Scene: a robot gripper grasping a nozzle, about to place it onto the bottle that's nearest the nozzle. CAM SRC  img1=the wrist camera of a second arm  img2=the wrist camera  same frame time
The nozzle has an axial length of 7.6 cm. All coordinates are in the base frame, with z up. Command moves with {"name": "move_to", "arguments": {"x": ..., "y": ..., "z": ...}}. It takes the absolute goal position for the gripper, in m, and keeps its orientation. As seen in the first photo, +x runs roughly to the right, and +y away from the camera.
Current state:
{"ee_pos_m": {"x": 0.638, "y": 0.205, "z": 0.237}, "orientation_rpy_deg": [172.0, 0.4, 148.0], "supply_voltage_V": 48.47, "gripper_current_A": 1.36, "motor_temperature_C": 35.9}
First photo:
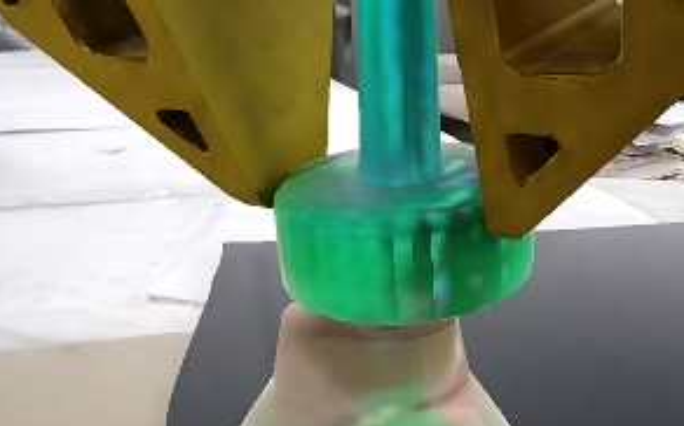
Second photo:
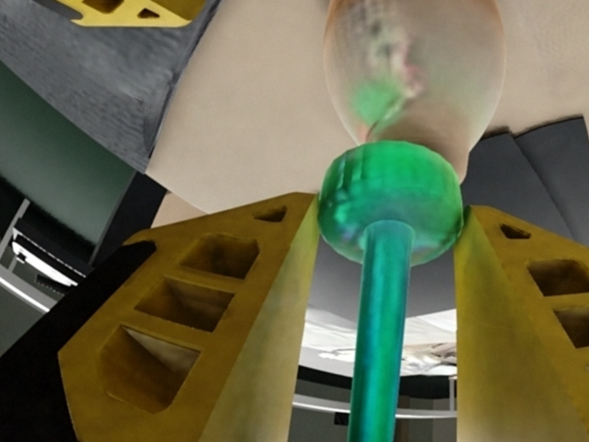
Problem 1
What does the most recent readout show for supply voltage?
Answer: 48.47 V
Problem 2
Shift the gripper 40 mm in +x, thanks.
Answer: {"name": "move_to", "arguments": {"x": 0.678, "y": 0.205, "z": 0.237}}
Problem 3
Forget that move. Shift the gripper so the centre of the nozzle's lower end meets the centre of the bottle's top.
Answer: {"name": "move_to", "arguments": {"x": 0.633, "y": 0.210, "z": 0.230}}
